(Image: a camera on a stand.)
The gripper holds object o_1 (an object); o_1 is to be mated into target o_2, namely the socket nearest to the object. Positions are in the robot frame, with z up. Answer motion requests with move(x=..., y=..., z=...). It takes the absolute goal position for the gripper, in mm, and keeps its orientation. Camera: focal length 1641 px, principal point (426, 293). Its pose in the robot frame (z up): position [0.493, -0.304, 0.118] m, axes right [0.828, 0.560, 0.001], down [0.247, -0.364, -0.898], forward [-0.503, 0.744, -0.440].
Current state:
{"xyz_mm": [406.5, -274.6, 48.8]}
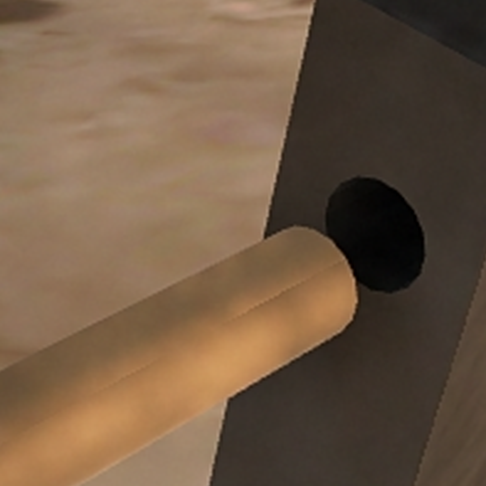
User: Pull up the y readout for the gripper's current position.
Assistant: -274.6 mm
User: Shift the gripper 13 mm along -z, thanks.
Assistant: move(x=406.5, y=-274.6, z=35.8)
